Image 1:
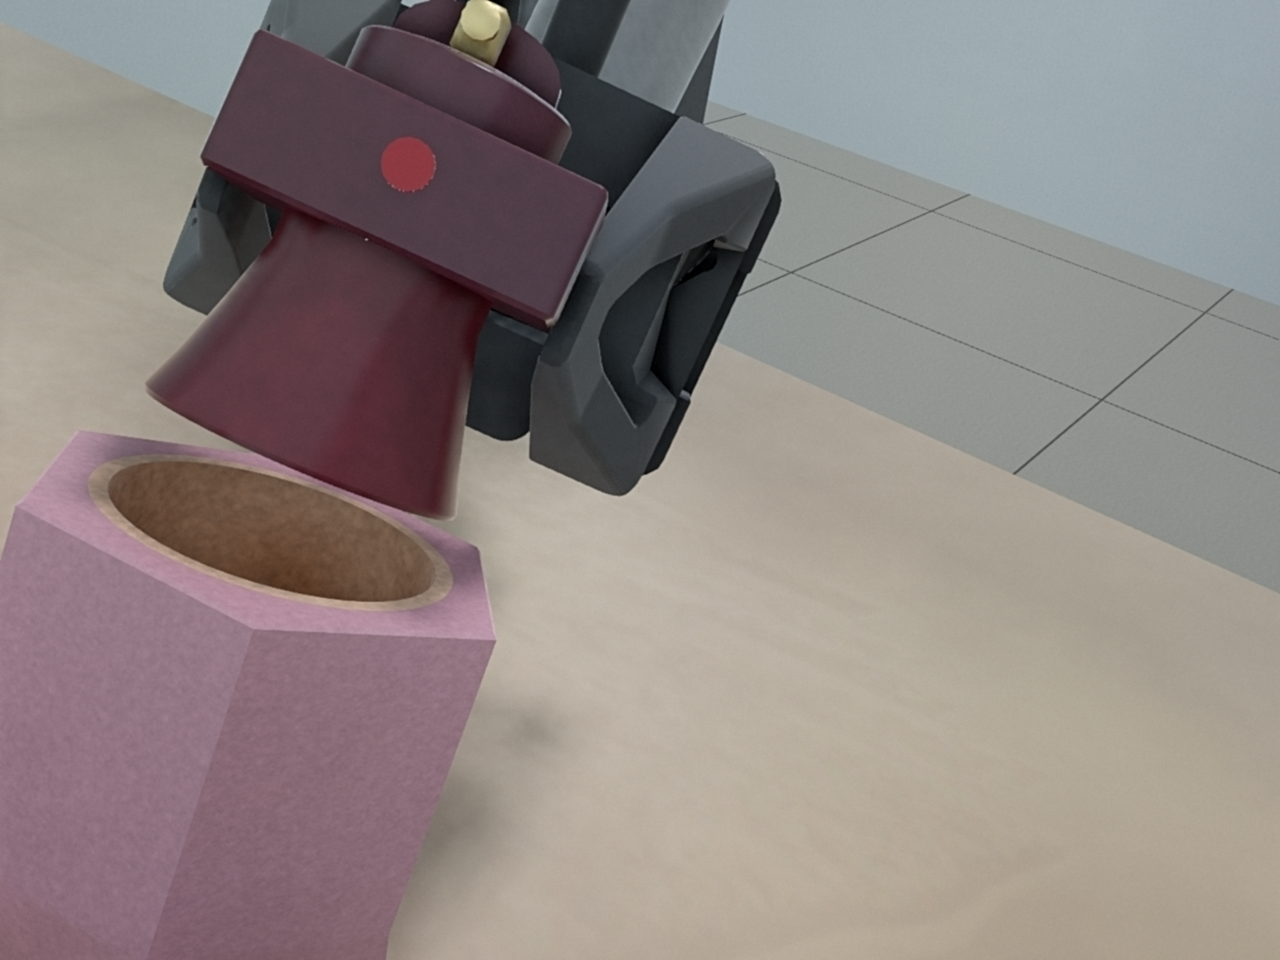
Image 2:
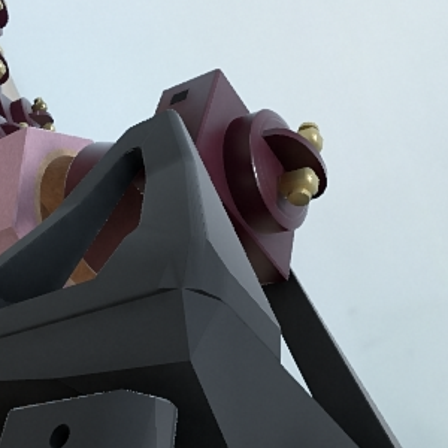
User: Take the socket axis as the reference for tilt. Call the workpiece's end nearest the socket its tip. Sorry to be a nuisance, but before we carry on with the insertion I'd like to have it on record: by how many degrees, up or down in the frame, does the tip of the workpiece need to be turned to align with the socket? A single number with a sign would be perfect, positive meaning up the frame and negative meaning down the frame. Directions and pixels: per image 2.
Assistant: -3°
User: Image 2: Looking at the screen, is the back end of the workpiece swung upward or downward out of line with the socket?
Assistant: downward
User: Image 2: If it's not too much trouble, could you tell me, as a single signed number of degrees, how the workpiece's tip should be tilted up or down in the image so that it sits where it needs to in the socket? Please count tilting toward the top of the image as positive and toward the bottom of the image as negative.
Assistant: -3°
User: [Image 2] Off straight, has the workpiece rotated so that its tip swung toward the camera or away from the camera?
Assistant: Away from the camera
